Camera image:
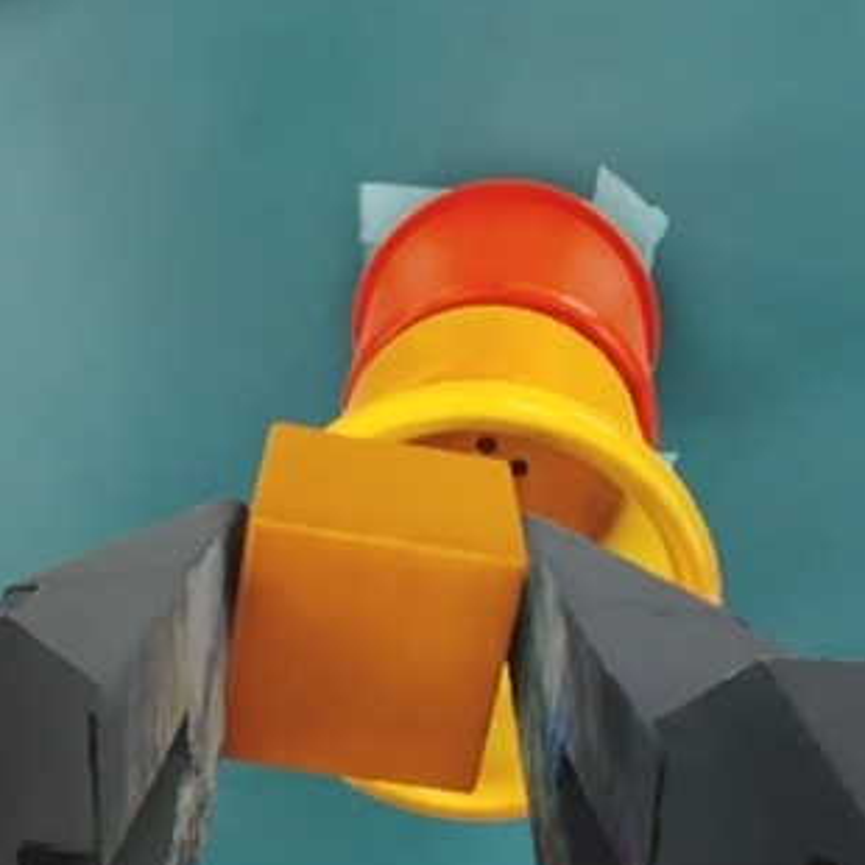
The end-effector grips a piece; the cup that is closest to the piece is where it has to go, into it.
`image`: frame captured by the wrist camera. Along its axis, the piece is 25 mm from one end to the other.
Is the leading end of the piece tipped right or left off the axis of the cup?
left
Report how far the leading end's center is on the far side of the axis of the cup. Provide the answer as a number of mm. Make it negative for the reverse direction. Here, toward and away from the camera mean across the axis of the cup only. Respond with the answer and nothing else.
-18
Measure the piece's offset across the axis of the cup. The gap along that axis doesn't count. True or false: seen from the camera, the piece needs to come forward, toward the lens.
False
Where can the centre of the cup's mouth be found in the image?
[476, 623]
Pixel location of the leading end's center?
[372, 548]
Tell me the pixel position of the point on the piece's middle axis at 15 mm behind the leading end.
[369, 613]
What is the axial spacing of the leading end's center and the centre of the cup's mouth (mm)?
21
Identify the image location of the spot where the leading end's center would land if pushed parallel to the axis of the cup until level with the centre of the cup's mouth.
[391, 473]
